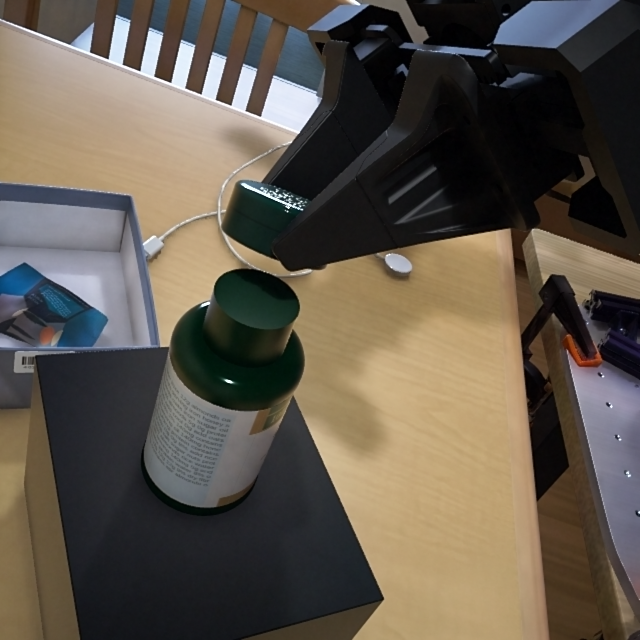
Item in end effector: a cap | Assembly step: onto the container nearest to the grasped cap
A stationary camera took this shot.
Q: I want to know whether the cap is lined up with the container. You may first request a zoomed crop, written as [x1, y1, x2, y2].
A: [210, 170, 430, 390]
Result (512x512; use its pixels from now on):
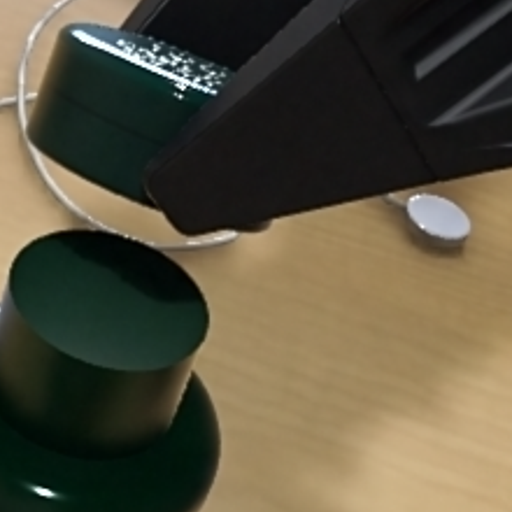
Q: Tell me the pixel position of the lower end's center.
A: (147, 180)
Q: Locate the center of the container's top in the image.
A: (110, 296)
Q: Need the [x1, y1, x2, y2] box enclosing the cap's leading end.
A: [22, 128, 269, 235]
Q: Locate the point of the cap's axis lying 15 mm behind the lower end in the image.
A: (183, 87)
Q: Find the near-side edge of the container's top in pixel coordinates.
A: (87, 363)
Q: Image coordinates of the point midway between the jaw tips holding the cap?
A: (125, 173)
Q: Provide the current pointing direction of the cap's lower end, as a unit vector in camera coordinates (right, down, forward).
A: [-0.37, 0.89, 0.25]
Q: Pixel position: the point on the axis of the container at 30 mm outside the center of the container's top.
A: (164, 139)
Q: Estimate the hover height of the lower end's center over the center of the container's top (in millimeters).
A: 13.9 mm
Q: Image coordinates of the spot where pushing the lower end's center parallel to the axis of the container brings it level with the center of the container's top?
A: (124, 249)
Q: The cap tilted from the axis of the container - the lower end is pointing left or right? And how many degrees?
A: left, 2°
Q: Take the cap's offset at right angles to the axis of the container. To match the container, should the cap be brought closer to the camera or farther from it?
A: Closer
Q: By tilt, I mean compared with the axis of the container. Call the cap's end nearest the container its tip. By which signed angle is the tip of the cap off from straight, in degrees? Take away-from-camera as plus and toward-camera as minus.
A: -25°
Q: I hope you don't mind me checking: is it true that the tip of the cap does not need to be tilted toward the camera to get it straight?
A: Yes
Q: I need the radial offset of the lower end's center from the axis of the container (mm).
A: 12.1 mm
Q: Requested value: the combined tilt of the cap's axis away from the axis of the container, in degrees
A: 25°
